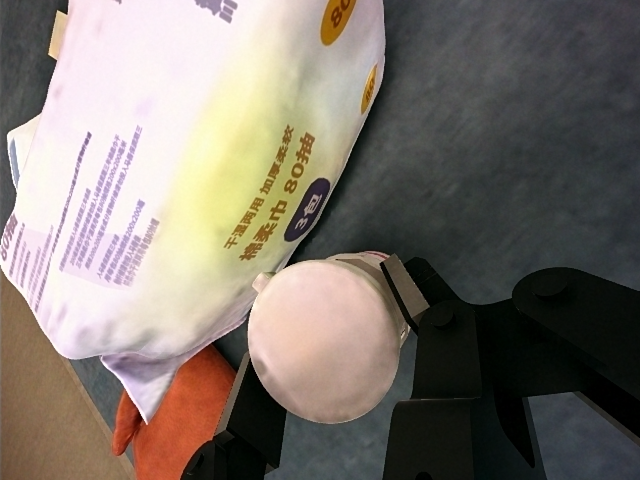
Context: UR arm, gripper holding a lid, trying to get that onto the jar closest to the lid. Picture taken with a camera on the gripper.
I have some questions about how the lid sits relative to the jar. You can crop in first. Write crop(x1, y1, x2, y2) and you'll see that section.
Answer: crop(210, 200, 490, 480)
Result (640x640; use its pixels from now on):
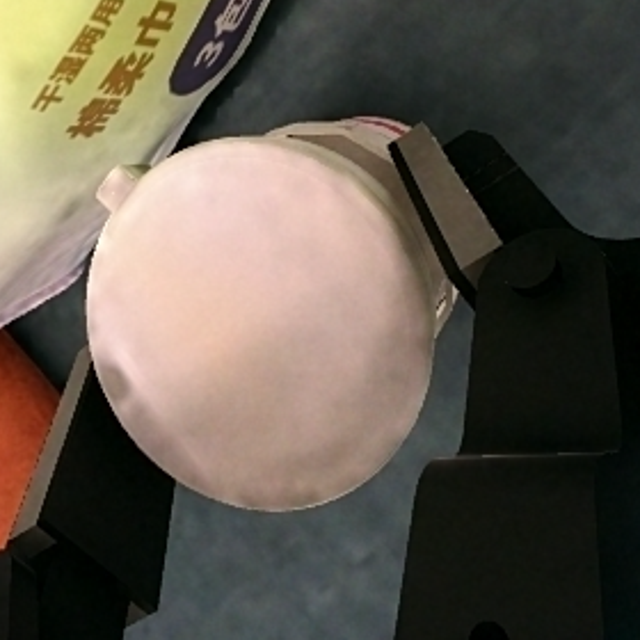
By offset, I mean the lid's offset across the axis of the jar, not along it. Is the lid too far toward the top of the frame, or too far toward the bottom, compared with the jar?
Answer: Too far toward the bottom
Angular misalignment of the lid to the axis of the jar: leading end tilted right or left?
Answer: Left
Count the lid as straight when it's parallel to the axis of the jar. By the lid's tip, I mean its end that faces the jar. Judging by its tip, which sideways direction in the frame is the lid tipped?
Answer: Left
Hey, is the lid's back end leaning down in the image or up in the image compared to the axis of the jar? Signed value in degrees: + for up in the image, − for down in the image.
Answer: 6
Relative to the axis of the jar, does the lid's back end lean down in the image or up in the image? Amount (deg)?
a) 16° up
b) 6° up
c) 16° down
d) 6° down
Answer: b
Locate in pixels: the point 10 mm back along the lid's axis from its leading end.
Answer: (250, 314)
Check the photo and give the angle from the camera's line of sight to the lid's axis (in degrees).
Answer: 22°
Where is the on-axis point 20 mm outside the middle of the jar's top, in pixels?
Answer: (274, 294)
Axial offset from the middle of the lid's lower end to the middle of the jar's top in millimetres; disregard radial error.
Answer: 18 mm
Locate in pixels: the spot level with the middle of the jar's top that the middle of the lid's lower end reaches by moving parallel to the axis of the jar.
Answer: (306, 264)
